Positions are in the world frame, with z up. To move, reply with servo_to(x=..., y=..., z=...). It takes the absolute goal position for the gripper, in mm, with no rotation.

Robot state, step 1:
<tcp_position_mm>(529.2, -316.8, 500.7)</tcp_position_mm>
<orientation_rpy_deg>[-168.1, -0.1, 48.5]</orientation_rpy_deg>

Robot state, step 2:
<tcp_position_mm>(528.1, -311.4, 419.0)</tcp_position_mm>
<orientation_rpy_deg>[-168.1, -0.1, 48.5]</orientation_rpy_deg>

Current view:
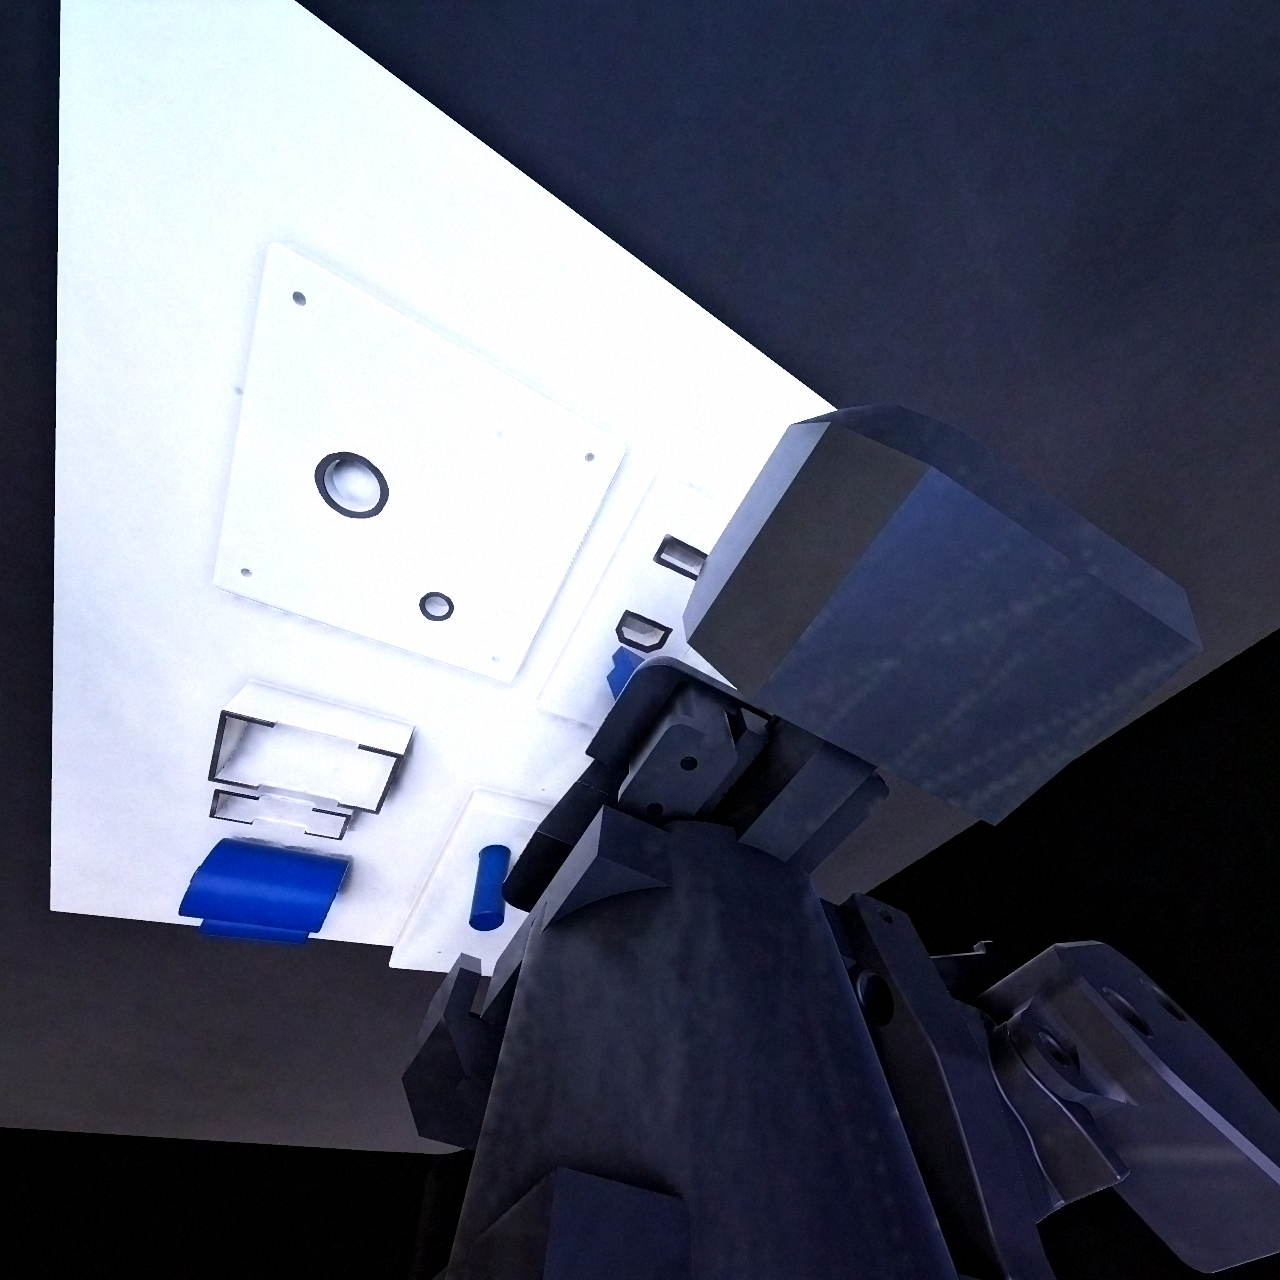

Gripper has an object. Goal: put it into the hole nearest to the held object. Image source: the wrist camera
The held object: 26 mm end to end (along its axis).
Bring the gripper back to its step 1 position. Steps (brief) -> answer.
Now at (528.1, -311.4, 419.0)
Move by (1.1, -5.4, 81.7)
x: 528.1 + 1.1 = 529.2
y: -311.4 - 5.4 = -316.8
z: 419.0 + 81.7 = 500.7
Answer: servo_to(x=529.2, y=-316.8, z=500.7)

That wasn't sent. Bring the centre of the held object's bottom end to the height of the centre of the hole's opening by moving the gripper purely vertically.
servo_to(x=528.1, y=-311.4, z=401.1)

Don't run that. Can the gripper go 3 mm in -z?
servo_to(x=528.1, y=-311.4, z=416.0)
